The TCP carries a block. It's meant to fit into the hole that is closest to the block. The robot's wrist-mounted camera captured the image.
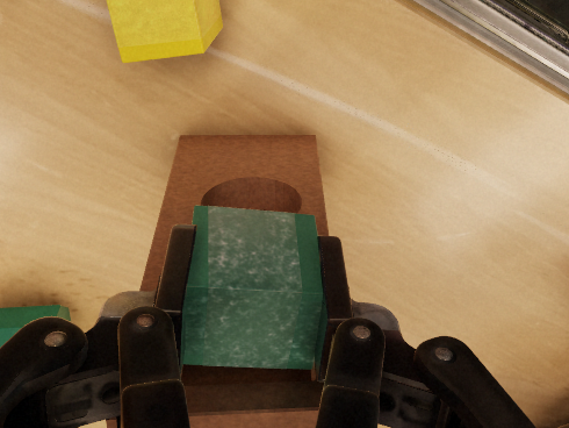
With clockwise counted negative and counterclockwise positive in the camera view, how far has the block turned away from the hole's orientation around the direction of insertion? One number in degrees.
+2°
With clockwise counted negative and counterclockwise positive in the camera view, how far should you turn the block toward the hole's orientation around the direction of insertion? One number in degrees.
-2°
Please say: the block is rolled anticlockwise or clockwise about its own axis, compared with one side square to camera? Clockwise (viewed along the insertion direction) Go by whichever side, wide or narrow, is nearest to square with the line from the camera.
Anticlockwise
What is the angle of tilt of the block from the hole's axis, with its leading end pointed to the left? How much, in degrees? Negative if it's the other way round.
8
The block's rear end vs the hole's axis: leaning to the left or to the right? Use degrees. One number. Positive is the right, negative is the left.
8
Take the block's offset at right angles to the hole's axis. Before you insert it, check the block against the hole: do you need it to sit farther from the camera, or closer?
Farther
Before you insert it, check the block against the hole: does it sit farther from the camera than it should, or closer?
Closer
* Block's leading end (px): x=245, y=320
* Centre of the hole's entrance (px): x=246, y=331
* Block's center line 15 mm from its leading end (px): x=251, y=279
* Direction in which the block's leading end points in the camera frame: [-0.18, 0.90, 0.41]
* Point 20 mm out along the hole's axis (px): x=244, y=277
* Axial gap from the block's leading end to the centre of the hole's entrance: 6.0 mm
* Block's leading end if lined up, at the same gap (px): x=245, y=315
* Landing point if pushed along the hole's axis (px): x=245, y=335
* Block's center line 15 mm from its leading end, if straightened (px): x=244, y=279
